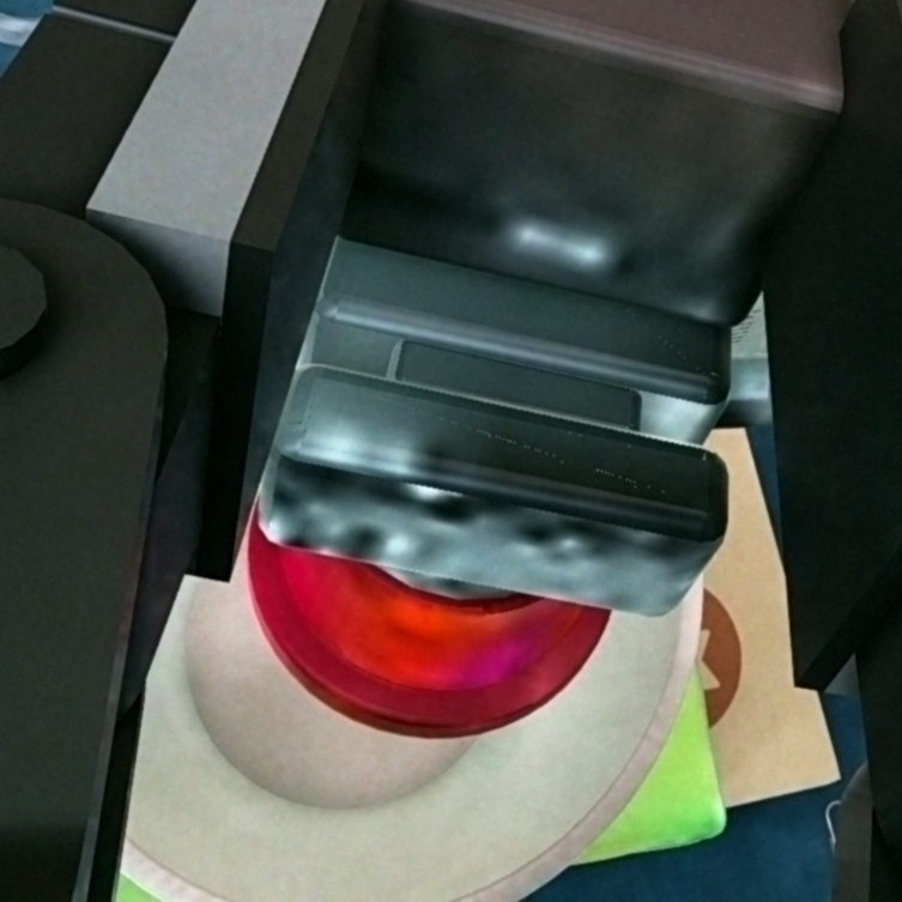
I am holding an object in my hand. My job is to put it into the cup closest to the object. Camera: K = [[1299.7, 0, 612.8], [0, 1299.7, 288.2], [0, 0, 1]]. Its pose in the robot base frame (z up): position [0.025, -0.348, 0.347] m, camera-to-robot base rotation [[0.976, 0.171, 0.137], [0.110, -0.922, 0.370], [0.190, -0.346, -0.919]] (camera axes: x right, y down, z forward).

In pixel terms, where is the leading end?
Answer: (432, 566)
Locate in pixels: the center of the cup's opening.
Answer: (372, 565)
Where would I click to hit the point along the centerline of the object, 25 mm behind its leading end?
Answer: (476, 440)
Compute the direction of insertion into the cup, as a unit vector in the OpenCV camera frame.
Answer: [-0.19, 0.35, 0.92]
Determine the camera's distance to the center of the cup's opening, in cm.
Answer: 14.5 cm
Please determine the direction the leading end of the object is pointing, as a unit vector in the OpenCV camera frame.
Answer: [-0.26, 0.61, 0.75]
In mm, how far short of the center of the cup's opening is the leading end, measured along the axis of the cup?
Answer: Unclear when looking along the axis: probably 0 to 13 mm. A side view would settle it.
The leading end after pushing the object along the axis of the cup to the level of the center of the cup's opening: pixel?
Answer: (428, 575)
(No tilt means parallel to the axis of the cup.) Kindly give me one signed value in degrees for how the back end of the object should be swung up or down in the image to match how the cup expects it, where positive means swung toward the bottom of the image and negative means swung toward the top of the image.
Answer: +18°
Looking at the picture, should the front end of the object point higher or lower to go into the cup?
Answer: higher
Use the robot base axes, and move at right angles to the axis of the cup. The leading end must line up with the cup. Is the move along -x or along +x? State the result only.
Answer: -x
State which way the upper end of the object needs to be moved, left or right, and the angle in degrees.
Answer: Left, 5 degrees
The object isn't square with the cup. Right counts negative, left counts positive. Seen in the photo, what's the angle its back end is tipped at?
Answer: -5°
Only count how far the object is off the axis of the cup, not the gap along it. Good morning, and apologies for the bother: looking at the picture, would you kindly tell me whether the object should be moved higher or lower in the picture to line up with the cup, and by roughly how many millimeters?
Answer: Higher, by 1.0 mm
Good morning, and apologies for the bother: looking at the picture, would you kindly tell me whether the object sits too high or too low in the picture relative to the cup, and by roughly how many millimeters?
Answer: Too low, by 1.0 mm
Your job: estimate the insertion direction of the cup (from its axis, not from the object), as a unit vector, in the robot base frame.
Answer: [0.00, 0.00, -1.00]
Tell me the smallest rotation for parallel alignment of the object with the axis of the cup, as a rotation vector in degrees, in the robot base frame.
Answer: [18, -3, 0]
